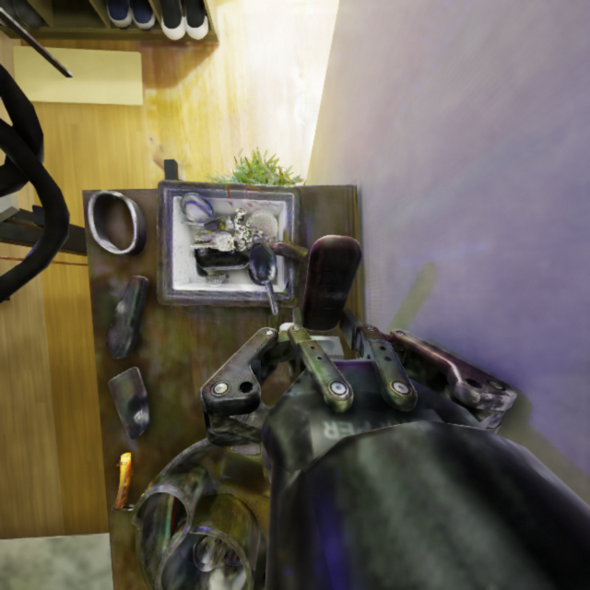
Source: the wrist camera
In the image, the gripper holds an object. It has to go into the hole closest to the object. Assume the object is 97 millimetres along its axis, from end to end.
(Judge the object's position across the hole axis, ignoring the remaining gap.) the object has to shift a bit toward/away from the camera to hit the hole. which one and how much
away, 3.3 mm
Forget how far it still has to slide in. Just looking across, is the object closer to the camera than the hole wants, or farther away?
closer
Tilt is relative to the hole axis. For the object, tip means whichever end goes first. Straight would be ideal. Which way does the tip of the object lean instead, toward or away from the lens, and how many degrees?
Away from the lens, 8°
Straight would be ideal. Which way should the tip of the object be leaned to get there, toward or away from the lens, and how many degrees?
Toward the lens, 8°
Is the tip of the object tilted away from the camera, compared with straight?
Yes
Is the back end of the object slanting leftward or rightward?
It slants rightward.
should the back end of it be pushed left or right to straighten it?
left
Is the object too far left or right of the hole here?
left
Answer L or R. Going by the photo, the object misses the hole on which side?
L
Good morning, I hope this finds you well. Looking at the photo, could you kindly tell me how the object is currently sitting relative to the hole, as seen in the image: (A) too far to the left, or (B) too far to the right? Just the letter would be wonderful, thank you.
A
